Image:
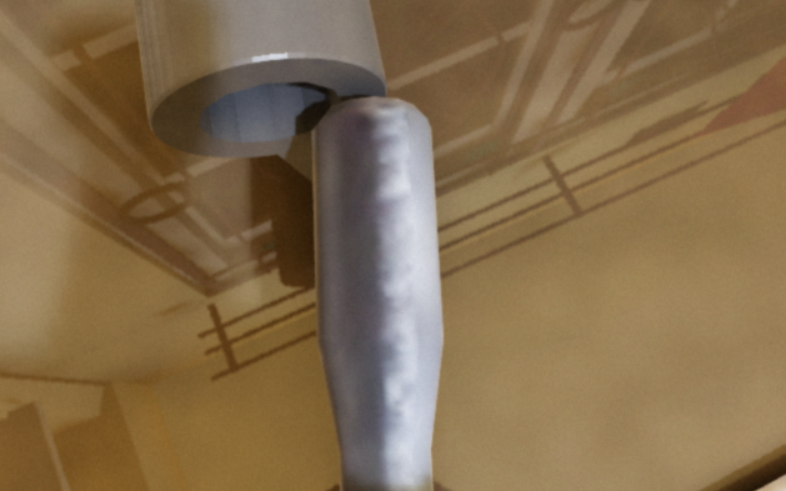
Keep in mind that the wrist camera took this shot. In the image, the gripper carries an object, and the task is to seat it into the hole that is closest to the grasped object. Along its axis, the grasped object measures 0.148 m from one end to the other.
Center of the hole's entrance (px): (271, 114)
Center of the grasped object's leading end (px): (370, 112)
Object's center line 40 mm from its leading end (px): (385, 401)
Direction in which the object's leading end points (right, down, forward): [-0.04, -0.98, 0.21]
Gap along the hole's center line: 3.6 mm
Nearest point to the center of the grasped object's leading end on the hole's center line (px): (274, 137)
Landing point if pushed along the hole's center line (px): (365, 89)
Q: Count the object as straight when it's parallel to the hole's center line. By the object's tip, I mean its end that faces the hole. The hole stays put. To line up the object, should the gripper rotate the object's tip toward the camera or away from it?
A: Rotate the tip 2.1° away from the camera.
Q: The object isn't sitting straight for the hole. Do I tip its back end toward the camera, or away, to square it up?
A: Toward
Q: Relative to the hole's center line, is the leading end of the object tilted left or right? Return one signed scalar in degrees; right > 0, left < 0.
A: 7.9
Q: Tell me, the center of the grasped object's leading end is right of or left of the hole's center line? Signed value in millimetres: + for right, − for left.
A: 14.2
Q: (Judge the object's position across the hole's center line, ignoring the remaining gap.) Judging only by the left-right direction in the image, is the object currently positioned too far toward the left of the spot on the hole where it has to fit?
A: No
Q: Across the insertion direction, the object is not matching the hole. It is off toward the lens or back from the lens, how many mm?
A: Toward the lens, 2.8 mm.
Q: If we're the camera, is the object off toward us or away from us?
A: toward us
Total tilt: 8.2°
